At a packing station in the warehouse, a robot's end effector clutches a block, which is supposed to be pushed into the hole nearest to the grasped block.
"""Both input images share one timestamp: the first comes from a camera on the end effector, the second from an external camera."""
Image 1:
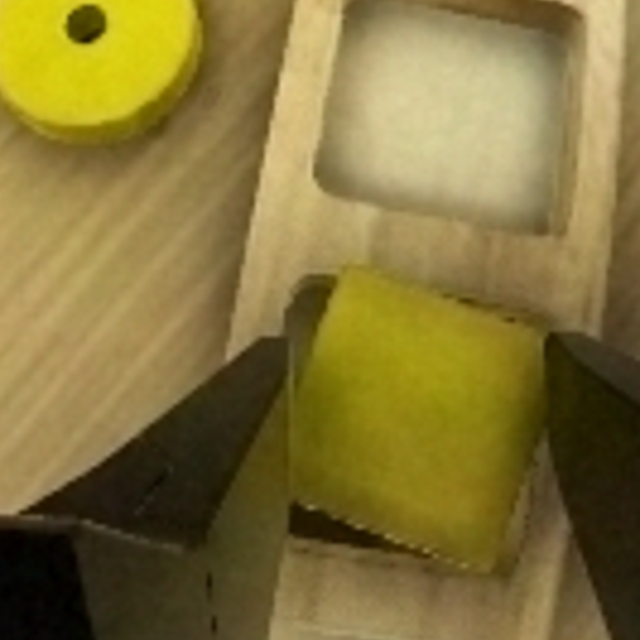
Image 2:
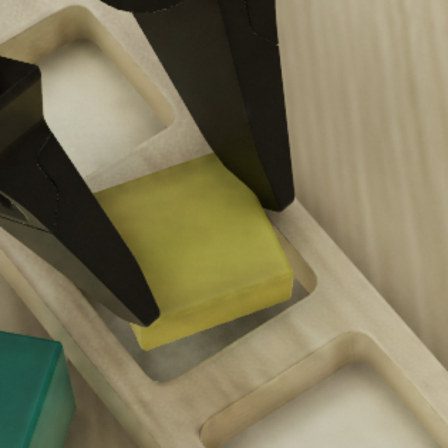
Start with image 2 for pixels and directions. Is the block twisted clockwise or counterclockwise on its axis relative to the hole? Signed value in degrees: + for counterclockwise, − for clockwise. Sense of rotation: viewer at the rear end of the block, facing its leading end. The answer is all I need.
-12
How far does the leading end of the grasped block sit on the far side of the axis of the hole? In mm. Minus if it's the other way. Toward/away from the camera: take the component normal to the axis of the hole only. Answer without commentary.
-1
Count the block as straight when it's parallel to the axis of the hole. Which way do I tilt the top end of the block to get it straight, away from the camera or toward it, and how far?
Away from the camera, 6 degrees
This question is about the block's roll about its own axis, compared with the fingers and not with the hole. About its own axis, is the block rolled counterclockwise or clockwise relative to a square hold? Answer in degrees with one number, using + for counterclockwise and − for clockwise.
-22
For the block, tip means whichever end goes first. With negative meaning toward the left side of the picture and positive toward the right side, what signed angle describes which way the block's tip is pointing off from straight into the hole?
-6°
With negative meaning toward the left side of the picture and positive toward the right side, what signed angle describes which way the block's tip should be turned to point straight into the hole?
+6°
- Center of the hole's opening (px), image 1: [406, 428]
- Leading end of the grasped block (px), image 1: [409, 423]
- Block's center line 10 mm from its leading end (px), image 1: [417, 413]
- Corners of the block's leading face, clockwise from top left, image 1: [343, 280], [551, 358], [476, 570], [258, 487]
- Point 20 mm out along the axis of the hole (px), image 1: [427, 431]
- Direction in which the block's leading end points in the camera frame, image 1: [0.03, 0.33, 0.94]
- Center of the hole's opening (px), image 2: [186, 268]
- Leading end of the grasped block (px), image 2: [187, 261]
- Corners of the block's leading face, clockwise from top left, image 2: [83, 221], [231, 171], [293, 300], [142, 354]
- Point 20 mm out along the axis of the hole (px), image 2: [177, 212]
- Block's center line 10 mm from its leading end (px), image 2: [188, 236]
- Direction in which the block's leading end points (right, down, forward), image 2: [-0.09, 0.51, 0.86]
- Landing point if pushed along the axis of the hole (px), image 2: [189, 271]
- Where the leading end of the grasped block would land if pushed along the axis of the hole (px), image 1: [406, 423]
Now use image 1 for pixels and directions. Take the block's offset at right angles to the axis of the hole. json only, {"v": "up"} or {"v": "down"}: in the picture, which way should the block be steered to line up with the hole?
{"v": "down"}
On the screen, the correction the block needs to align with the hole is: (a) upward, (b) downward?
(b) downward
